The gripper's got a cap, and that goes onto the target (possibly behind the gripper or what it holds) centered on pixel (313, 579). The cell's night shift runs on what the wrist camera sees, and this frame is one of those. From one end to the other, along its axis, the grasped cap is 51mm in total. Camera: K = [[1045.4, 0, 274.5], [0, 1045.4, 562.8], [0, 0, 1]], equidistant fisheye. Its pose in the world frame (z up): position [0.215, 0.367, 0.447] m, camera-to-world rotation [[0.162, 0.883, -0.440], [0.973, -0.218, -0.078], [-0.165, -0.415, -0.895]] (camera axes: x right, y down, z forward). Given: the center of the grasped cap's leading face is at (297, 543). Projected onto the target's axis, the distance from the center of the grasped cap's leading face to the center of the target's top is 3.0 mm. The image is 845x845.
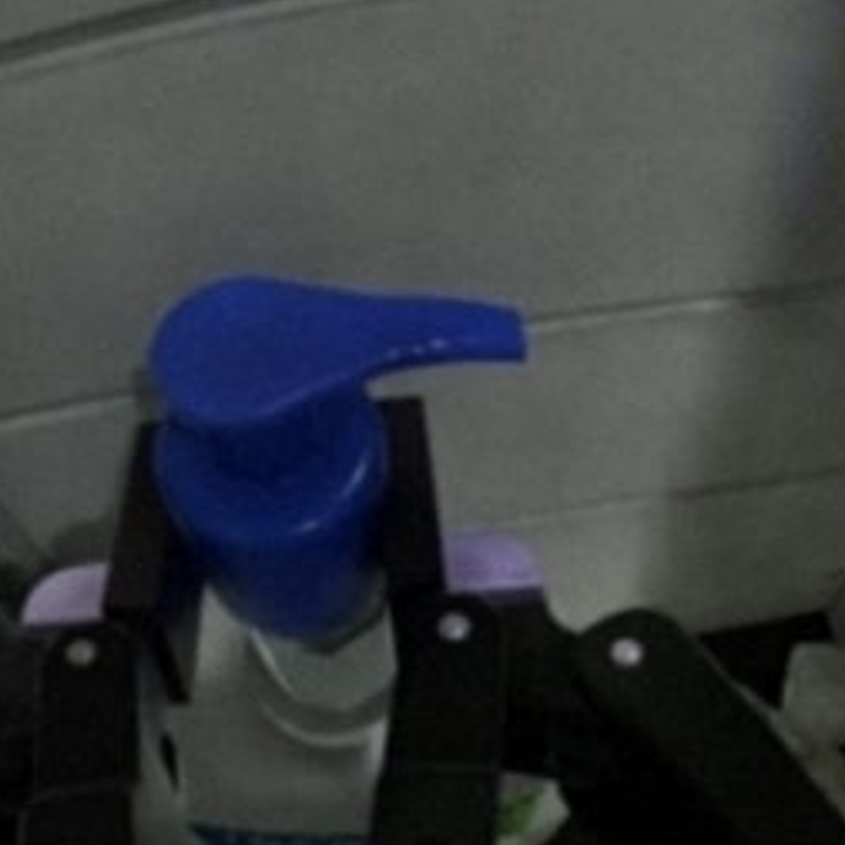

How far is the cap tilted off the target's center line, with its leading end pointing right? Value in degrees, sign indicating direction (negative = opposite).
-0.7

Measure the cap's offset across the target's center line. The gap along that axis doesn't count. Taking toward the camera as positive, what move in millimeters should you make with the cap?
5 mm

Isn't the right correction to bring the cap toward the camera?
Yes

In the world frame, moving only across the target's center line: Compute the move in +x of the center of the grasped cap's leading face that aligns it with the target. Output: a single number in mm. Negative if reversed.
5

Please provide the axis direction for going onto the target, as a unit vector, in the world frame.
[0.00, 0.00, -1.00]

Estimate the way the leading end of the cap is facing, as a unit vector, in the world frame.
[-0.01, -0.01, -1.00]

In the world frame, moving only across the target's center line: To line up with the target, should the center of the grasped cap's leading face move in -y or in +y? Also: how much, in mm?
+y, 1 mm
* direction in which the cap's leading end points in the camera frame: [0.15, 0.41, 0.90]
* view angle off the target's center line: 25.0°
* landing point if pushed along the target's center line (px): (300, 551)
